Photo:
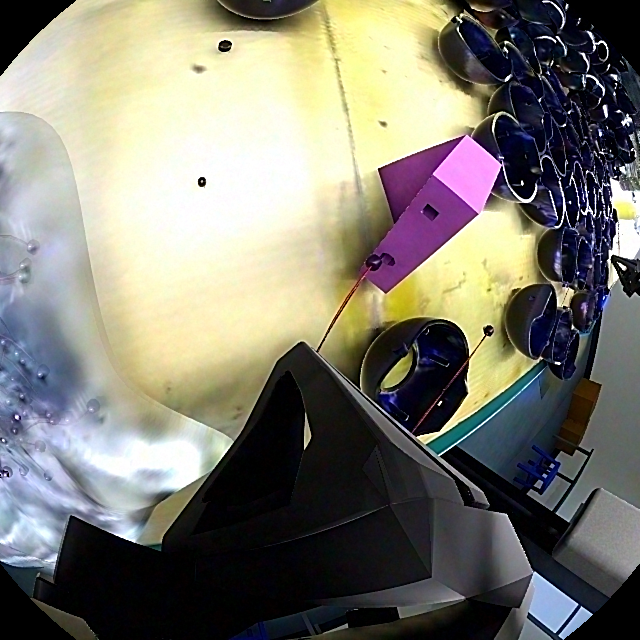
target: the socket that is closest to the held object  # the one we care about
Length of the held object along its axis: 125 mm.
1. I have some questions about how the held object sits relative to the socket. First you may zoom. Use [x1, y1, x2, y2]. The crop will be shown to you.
[330, 240, 430, 340]
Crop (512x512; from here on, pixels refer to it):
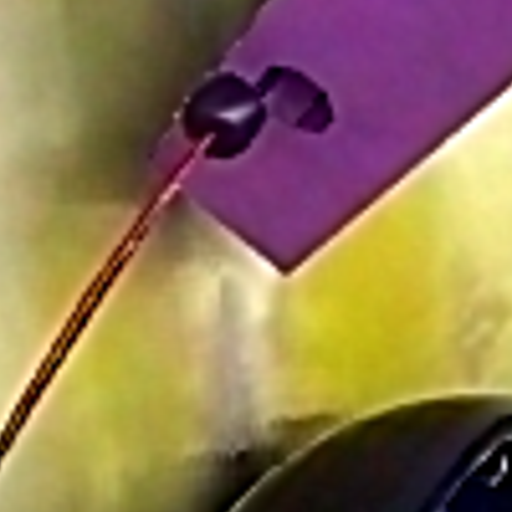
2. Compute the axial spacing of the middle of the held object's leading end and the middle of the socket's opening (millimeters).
2 mm
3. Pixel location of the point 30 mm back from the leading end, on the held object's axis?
(32, 381)
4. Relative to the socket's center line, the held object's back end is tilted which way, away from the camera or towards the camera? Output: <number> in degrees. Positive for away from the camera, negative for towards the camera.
1
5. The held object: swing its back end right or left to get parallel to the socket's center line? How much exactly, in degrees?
left, 3 degrees
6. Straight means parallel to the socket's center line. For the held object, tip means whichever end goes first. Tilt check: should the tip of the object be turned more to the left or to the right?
right
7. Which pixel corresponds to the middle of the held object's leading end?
(236, 92)
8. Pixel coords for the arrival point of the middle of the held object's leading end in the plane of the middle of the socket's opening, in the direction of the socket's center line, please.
(246, 79)
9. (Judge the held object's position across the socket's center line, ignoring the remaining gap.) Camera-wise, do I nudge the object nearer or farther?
nearer
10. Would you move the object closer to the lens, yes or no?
Yes
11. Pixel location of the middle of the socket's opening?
(293, 102)
